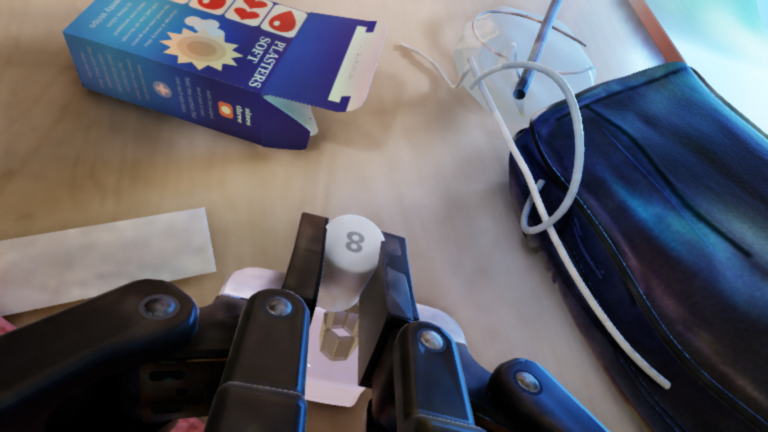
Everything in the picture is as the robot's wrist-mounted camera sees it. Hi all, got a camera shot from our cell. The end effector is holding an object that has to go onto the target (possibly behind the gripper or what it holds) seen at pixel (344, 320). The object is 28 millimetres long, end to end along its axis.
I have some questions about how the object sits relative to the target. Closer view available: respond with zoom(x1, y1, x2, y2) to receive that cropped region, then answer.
zoom(220, 210, 400, 390)
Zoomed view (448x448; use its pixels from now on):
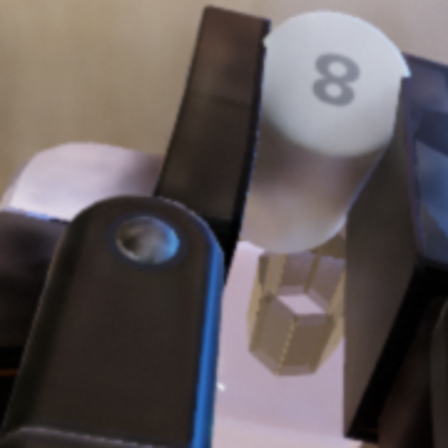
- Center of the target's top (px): (311, 274)
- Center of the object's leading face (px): (283, 184)
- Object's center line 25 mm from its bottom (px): (329, 90)
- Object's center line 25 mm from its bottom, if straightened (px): (303, 90)
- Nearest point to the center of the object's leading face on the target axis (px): (316, 257)
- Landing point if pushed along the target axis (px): (279, 203)
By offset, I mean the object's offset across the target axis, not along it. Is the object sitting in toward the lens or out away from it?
out
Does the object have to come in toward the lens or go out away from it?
in
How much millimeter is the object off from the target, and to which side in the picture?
6 mm to the left
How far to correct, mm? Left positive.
-6 mm
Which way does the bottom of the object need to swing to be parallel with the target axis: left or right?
Right
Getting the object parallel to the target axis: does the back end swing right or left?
Left
